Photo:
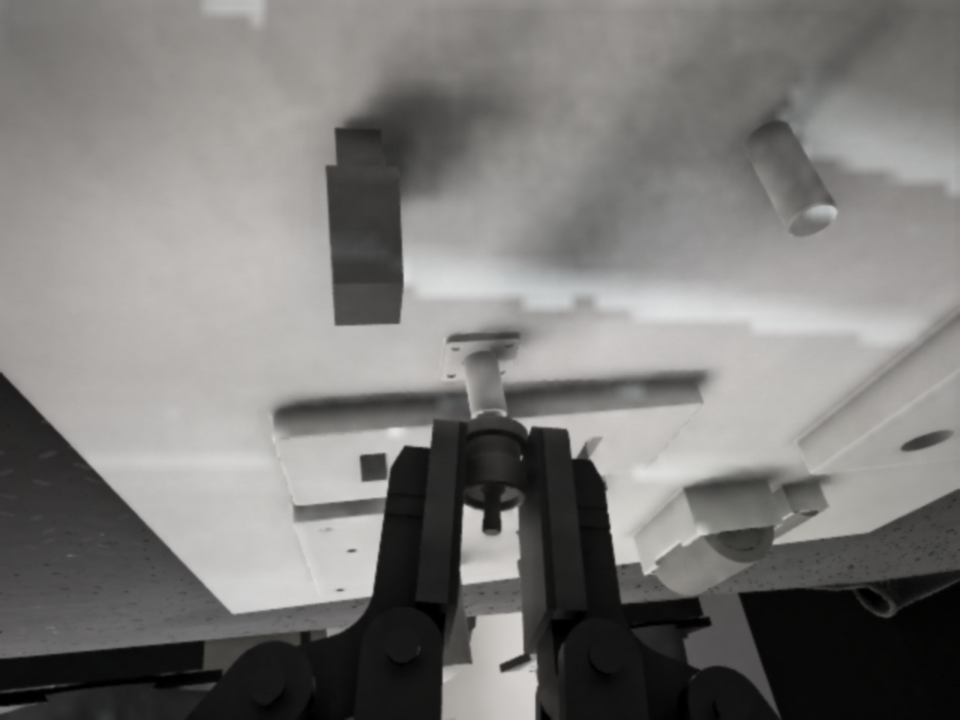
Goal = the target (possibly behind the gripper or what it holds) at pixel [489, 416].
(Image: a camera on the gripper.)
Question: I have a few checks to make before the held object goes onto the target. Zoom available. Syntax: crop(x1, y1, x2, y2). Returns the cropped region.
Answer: crop(340, 330, 610, 600)
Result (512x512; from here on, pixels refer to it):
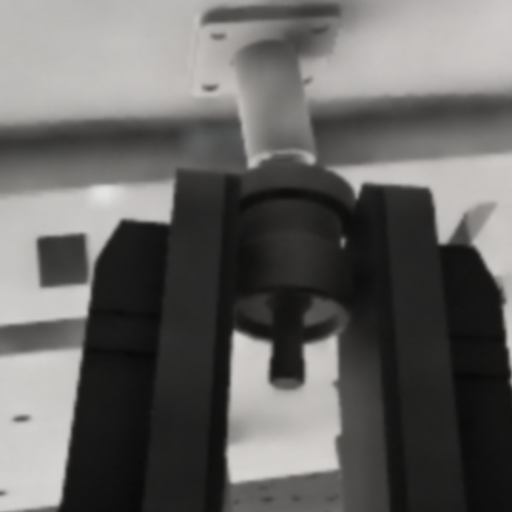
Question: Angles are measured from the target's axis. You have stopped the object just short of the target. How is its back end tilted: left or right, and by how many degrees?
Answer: Left, 9.5°
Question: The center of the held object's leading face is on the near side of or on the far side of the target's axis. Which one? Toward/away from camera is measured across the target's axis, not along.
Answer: Near side
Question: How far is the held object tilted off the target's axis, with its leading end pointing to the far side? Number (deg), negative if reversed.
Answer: 7.5
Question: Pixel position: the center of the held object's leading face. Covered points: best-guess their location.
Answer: [290, 195]
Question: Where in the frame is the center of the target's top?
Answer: [283, 164]
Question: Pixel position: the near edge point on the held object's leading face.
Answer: [285, 159]
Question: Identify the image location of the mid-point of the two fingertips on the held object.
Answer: [291, 280]
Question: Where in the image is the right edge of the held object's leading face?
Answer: [356, 193]
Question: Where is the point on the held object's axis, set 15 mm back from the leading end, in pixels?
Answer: [287, 319]
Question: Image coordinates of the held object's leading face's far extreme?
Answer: [294, 228]
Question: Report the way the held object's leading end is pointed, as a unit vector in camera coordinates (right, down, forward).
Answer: [0.03, -0.79, 0.61]
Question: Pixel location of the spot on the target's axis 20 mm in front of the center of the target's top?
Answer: [311, 324]
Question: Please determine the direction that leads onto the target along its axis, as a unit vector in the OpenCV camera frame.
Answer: [-0.15, -0.85, 0.51]
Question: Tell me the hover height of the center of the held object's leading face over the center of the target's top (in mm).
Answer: 7.2
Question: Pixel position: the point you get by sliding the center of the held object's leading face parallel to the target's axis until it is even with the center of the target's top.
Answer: [279, 138]
